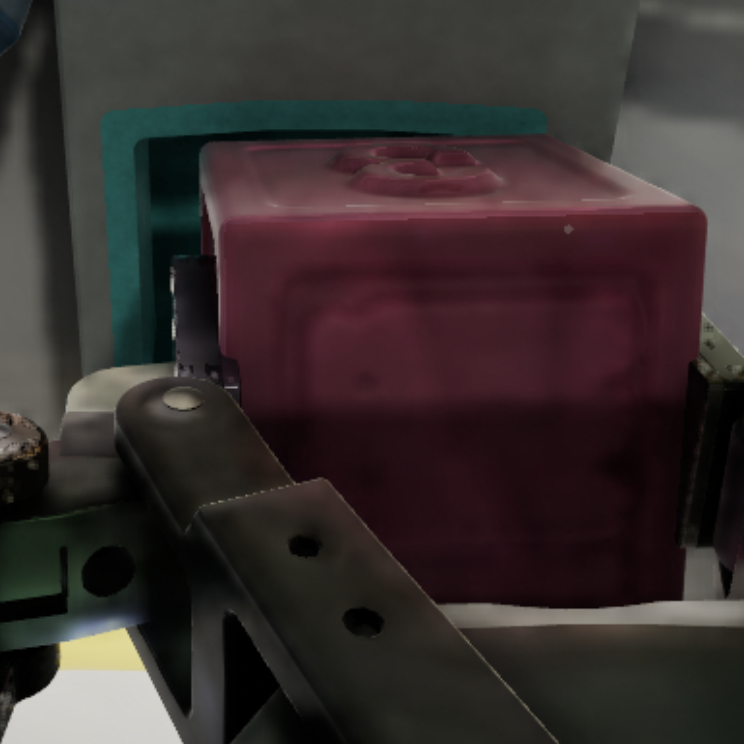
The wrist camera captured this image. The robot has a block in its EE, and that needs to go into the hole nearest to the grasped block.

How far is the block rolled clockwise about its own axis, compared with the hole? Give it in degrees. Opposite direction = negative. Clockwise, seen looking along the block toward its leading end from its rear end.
0
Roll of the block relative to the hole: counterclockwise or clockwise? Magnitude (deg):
0°
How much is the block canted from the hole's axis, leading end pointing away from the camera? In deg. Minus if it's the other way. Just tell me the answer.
19
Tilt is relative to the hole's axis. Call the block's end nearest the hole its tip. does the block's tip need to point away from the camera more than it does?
no
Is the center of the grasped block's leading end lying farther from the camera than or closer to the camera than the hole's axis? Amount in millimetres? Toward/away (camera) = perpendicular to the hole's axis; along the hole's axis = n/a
2.9 mm closer
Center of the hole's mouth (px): (314, 288)
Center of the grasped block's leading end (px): (373, 306)
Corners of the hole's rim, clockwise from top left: (133, 130), (512, 129), (472, 427), (145, 423)
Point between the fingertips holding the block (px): (397, 311)
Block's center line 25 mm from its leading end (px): (407, 360)
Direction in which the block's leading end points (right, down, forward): [0.00, -0.19, 0.98]
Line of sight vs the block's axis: 20°
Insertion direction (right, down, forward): [0.05, -0.51, 0.86]
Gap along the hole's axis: 10.5 mm
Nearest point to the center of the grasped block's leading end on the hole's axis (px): (318, 327)
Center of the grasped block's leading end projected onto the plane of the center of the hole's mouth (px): (366, 267)
